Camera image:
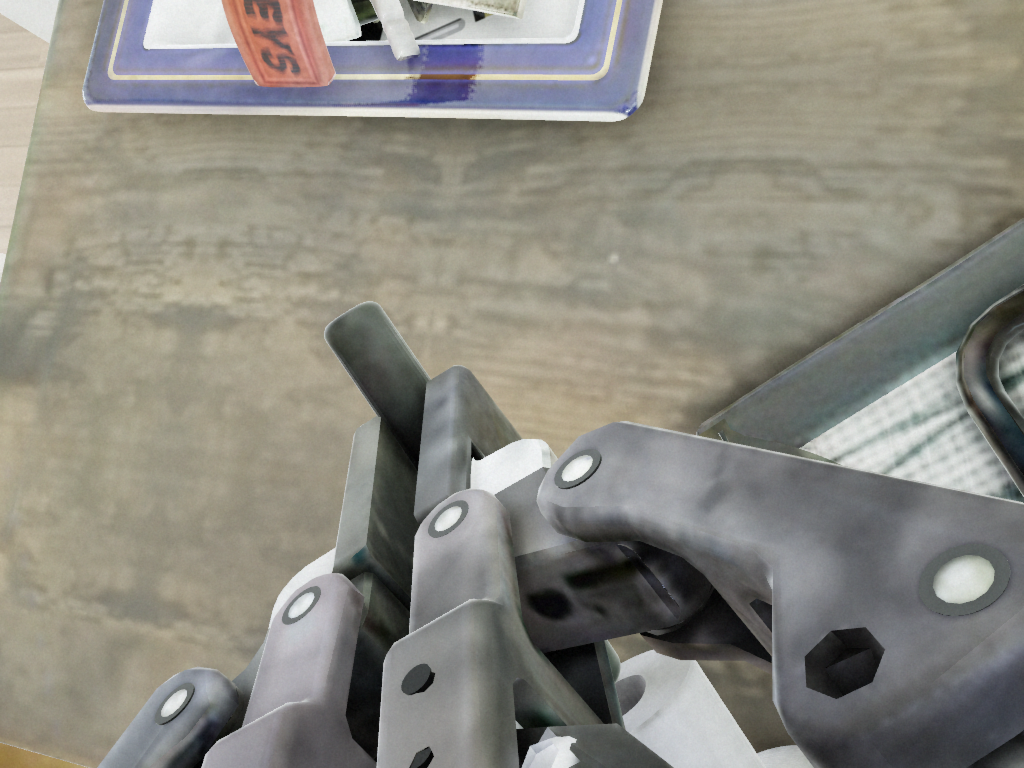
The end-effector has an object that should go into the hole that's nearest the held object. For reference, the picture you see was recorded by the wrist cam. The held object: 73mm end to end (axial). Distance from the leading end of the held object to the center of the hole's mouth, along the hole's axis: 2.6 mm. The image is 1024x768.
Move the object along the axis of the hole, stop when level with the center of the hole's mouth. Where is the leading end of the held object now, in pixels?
x=608, y=699
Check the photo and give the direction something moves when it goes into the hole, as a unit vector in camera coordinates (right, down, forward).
[0.55, 0.84, 0.05]
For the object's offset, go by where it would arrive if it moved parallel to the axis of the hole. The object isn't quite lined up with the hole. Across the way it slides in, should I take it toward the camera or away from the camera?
toward
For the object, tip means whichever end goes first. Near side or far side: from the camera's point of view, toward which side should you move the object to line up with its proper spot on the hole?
Near side
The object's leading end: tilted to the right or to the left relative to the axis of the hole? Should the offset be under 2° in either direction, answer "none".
none
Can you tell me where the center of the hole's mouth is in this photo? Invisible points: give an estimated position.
x=615, y=700
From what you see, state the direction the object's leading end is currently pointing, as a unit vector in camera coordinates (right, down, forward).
[0.56, 0.83, 0.05]
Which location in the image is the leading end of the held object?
x=599, y=685
